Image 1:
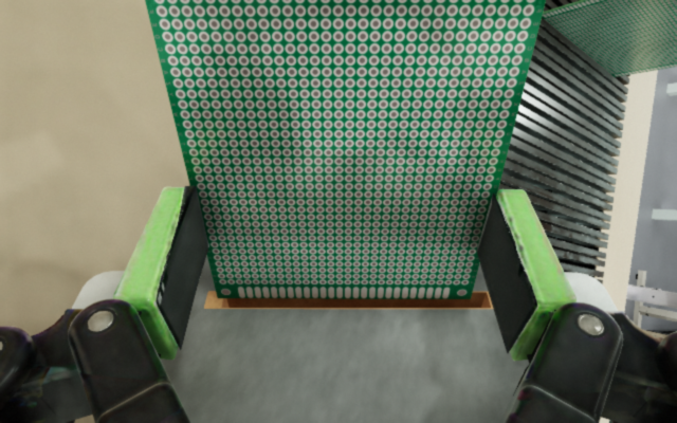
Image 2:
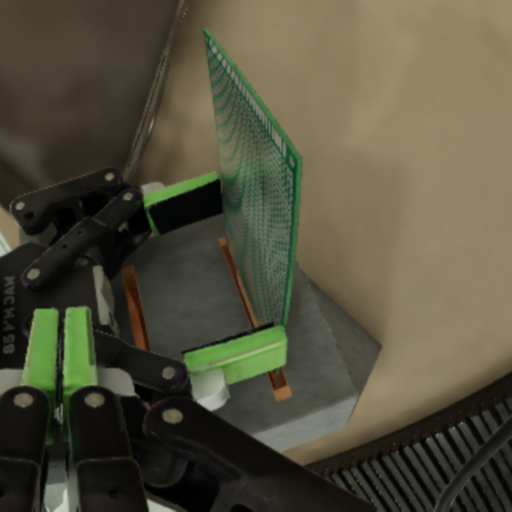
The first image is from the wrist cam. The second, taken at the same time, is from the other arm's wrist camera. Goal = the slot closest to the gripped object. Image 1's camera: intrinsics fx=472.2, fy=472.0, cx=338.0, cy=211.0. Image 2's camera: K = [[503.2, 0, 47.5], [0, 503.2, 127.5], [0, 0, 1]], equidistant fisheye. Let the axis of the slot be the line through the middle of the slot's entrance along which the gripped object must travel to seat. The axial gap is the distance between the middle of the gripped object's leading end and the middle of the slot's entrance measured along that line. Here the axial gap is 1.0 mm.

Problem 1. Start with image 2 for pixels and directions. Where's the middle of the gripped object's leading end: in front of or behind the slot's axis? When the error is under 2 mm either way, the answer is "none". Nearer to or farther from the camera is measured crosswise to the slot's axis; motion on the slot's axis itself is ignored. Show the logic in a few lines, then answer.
Image 2: leading end at (250, 301), slot at (252, 309)
Image 1: leading end at (343, 297), slot at (356, 299)
Let g be the gap along the axis, d the offset away from image 2's camera, and s the offset to the right in image 2
s ≈ -0.6 mm
In image 2 it looks 3.8 mm out along the axis: 0.51 g + 0.86 d = 3.8
In image 1 it looks -3.9 mm across the axis (right is positive): -0.98 d + 0.17 s = -3.9
Solving: g = 0.9 mm, d = 3.9 mm
=> behind
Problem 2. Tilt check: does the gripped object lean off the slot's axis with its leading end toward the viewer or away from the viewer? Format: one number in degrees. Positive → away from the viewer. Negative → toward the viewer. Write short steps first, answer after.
If it were straight, the gripped object would be seen about 32° from end-on
It's seen about 33° from end-on
Its tail end leans 33 - 32 = 1° away from the viewer, so its leading end points toward the viewer
=> -1
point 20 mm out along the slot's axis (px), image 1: (357, 257)
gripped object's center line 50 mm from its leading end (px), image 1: (344, 163)
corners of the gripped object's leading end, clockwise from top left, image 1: (218, 294), (469, 295), (470, 299), (217, 298)
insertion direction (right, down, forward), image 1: [0.00, 0.74, 0.67]
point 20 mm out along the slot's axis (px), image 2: (250, 286)
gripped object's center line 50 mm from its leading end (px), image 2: (251, 232)
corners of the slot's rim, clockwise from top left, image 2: (221, 246), (232, 242), (287, 385), (273, 390)
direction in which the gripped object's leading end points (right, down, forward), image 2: [0.28, 0.79, 0.54]
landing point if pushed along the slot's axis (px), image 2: (250, 302)
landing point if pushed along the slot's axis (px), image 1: (343, 299)
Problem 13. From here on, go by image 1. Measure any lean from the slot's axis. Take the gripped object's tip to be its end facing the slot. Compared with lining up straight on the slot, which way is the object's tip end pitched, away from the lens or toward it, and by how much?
Toward the lens, 4°
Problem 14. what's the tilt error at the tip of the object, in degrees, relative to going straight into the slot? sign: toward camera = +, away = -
+4°
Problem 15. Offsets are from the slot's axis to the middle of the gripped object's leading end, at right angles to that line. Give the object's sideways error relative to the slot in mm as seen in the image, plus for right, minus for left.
-3.9 mm
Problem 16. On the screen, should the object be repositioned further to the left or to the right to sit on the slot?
It should be repositioned further to the right.
